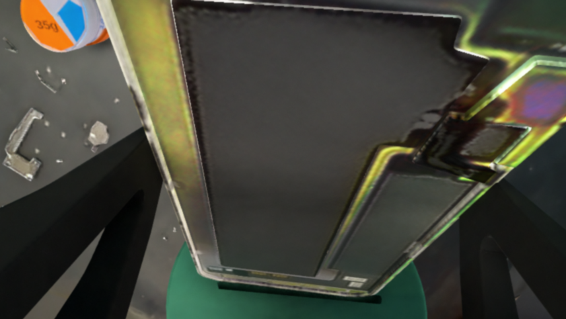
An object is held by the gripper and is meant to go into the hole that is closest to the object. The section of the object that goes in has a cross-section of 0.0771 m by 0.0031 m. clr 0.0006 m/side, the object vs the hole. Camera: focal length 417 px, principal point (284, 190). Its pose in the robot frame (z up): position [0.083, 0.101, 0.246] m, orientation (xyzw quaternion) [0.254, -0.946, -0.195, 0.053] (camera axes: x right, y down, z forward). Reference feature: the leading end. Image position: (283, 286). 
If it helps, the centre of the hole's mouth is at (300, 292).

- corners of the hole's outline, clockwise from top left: (217, 280), (380, 295), (381, 304), (216, 288)
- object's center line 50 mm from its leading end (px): (297, 248)
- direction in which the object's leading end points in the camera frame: [-0.09, 0.46, 0.88]
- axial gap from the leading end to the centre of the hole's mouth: 11.3 mm
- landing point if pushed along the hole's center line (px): (281, 294)
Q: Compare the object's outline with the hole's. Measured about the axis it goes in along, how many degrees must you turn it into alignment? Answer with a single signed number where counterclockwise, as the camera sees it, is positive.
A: +1.9 degrees
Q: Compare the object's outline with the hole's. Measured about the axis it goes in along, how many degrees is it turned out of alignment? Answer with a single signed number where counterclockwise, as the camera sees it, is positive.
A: -1.9 degrees
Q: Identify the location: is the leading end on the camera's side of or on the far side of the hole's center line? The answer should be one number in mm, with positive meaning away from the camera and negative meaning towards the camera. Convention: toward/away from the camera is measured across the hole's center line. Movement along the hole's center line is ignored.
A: -4.6
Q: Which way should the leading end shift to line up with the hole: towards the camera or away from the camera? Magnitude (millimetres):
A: away, 4.6 mm
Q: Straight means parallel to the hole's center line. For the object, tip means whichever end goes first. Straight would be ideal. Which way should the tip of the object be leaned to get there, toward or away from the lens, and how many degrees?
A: Toward the lens, 5.7°
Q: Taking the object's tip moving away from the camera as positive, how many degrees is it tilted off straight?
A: 5.7°
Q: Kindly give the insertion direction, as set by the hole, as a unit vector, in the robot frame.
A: [-0.32, 0.77, -0.55]
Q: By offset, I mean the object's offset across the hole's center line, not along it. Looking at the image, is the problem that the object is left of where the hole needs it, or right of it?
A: It's left of it.
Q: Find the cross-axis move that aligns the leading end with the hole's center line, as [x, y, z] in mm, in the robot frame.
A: [-7.8, -4.6, -1.9]
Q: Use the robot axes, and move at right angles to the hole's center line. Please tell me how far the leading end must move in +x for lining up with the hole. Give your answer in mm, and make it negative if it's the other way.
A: -7.8
